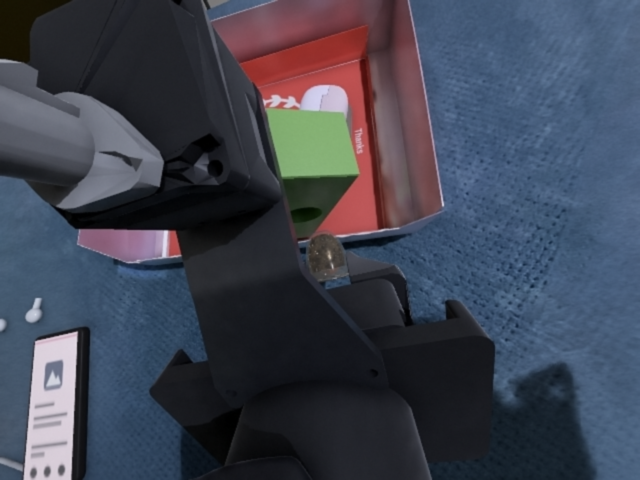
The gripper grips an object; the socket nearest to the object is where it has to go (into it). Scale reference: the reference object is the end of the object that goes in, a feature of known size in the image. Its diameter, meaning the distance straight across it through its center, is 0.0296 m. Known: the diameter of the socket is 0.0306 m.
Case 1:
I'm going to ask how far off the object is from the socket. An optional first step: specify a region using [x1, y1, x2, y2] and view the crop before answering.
[240, 190, 370, 320]
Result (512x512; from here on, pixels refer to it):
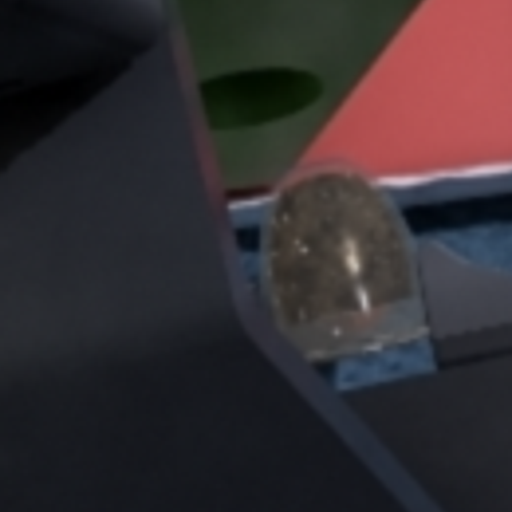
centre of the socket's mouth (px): [245, 101]
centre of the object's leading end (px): [315, 166]
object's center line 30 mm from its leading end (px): [352, 325]
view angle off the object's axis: 81°
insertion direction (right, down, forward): [-0.19, -0.96, 0.22]
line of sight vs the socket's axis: 70°
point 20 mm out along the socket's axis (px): [264, 202]
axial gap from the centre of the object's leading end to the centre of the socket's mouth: 15.3 mm
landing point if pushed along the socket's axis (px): [300, 90]
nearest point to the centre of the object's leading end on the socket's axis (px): [259, 177]
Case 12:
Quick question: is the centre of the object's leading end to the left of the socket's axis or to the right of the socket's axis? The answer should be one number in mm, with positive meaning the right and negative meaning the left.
+10.6
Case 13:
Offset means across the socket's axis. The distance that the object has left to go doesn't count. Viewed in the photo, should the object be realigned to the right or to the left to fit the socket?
Left
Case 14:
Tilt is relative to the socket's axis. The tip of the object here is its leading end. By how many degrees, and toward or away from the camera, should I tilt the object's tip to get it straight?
6 degrees, away from the camera.
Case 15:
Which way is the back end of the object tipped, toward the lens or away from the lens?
Away from the lens
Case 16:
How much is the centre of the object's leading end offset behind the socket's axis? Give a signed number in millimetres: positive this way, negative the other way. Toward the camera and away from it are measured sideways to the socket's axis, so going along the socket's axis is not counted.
-0.2
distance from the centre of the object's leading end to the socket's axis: 10.6 mm
